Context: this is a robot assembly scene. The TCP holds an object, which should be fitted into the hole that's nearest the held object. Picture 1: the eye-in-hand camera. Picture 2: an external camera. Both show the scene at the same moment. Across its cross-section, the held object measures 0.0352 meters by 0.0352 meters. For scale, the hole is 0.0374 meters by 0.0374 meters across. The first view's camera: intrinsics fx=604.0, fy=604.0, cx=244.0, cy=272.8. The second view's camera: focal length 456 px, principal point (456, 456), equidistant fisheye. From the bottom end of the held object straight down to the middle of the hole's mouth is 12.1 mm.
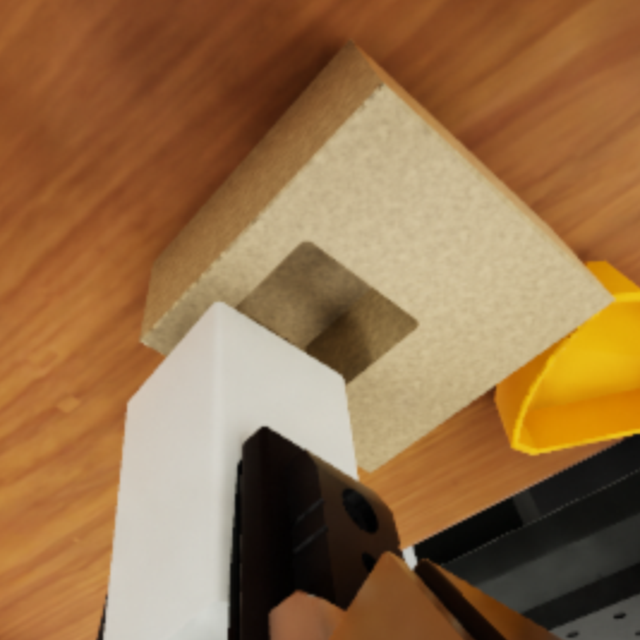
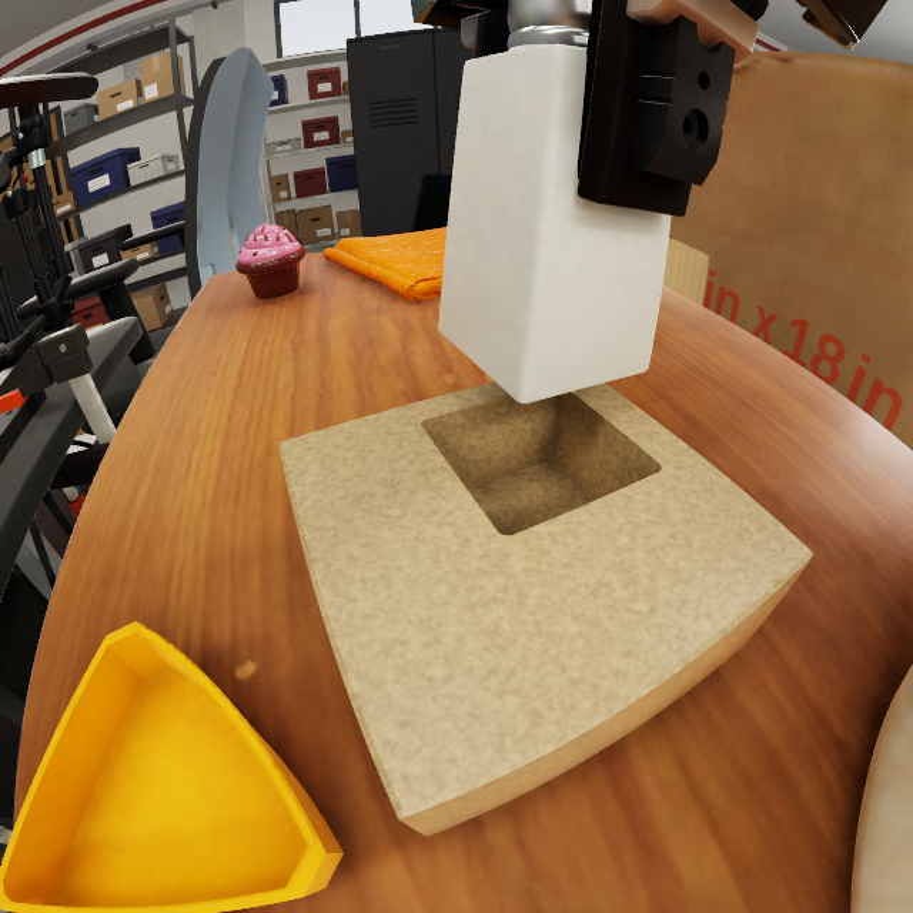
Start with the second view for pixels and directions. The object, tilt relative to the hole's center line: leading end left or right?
left
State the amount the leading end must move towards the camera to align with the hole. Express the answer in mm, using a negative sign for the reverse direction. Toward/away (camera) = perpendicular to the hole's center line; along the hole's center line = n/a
+18.7
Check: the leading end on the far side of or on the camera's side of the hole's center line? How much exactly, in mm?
18.7 mm to the far side
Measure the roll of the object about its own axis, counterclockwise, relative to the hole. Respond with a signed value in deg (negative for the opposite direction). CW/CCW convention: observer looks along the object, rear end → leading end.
+2.4
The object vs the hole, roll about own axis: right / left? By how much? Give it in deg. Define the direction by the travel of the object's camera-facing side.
2.4° right
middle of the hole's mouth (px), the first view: (309, 334)
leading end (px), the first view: (234, 389)
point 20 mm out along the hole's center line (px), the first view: (321, 395)
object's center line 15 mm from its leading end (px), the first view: (235, 438)
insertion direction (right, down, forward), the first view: [-0.03, -0.56, 0.83]
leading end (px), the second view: (541, 349)
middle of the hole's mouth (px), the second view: (538, 443)
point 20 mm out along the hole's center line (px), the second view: (545, 354)
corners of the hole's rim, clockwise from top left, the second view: (418, 421), (559, 382), (665, 468), (502, 538)
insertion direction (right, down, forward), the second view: [0.04, 0.78, 0.63]
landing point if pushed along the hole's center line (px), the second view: (538, 395)
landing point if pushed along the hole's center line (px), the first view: (233, 353)
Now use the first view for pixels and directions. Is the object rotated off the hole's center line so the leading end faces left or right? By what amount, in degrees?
0.2° left
